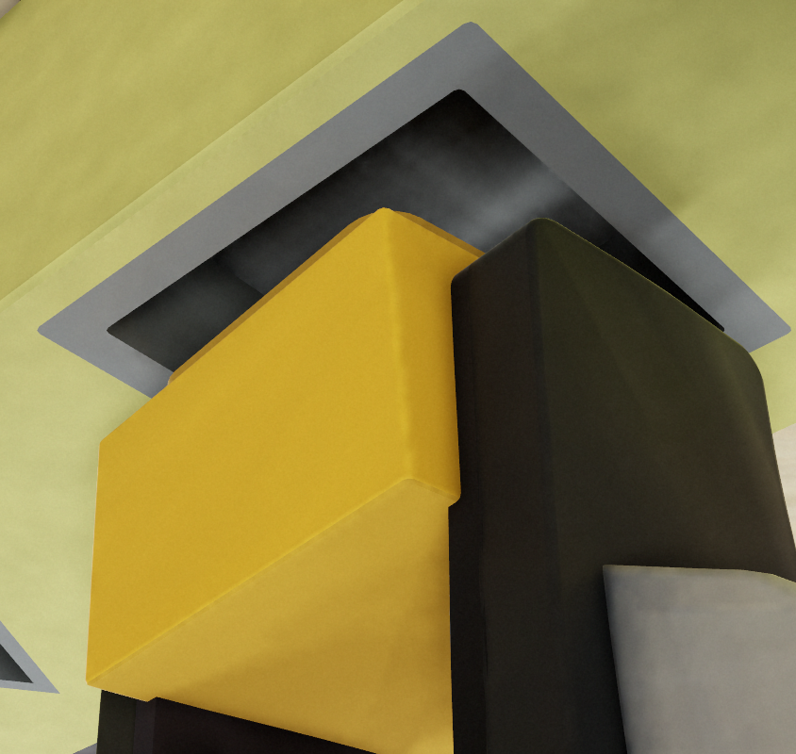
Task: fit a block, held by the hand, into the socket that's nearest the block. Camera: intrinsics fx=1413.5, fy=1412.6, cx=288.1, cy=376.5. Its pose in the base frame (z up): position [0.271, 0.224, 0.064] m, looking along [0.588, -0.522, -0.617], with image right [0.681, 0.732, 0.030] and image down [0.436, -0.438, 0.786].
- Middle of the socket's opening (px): [418, 330]
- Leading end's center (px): [397, 364]
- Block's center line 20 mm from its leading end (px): [420, 607]
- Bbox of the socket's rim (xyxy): [103, 86, 727, 502]
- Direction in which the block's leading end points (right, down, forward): [-0.03, -0.81, 0.59]
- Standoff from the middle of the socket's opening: 1.2 mm
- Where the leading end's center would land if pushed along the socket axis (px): [396, 351]

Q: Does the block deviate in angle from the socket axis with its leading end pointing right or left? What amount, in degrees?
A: 0°

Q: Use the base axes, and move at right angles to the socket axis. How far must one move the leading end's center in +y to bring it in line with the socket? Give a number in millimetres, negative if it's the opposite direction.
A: 2.7

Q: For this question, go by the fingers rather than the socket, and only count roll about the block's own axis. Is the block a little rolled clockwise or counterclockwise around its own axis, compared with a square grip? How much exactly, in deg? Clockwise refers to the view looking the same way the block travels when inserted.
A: 0°

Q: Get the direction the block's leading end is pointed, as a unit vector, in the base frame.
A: [-0.03, 0.03, -1.00]

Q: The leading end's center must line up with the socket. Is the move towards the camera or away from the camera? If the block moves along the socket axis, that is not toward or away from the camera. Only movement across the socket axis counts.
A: Towards

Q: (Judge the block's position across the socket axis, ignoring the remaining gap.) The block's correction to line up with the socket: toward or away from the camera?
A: Toward

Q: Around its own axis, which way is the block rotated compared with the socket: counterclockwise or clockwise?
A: Counterclockwise

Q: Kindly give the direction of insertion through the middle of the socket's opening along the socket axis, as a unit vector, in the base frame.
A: [0.00, 0.00, -1.00]

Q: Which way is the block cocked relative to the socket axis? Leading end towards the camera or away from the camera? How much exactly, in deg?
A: Towards, 2°

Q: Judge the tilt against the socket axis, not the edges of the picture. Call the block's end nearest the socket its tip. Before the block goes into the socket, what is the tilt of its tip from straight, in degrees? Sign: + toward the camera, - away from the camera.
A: +2°
